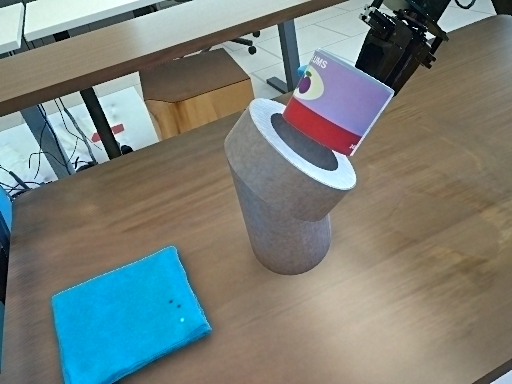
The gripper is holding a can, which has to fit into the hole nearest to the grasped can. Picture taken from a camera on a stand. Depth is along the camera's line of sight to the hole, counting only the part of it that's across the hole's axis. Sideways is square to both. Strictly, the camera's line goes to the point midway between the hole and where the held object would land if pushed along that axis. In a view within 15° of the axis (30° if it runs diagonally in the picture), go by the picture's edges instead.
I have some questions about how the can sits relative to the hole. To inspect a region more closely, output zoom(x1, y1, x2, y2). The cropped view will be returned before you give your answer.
zoom(220, 30, 400, 210)
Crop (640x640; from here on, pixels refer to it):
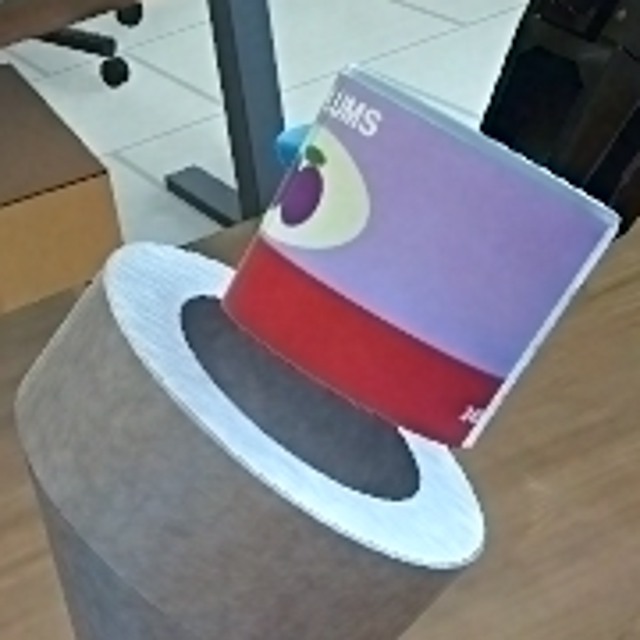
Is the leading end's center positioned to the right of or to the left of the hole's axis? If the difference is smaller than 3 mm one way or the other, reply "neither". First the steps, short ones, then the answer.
Leading end at [345, 373], hole at [302, 394]
Gap along the axis ≈ 8.3 mm
Pushed straight in, it lands at [322, 400]
Its miss has a component of 18.7 px to the right
Scale that way ≈ 4.53 px/mm
Offset = 18.7 / 4.53 = 4.1 mm
So: right
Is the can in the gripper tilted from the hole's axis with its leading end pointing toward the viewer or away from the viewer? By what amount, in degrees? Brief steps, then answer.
If it were straight, the can would be seen about 73° from end-on
It's seen about 82° from end-on
Its back end leans 82 - 73 = 9° away from the viewer, so its leading end points toward the viewer
So: toward, 9°
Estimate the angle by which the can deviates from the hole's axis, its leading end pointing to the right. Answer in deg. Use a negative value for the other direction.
9
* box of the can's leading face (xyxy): [219, 300, 469, 450]
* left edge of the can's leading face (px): [221, 300]
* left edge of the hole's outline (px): [187, 299]
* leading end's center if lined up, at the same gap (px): [326, 366]
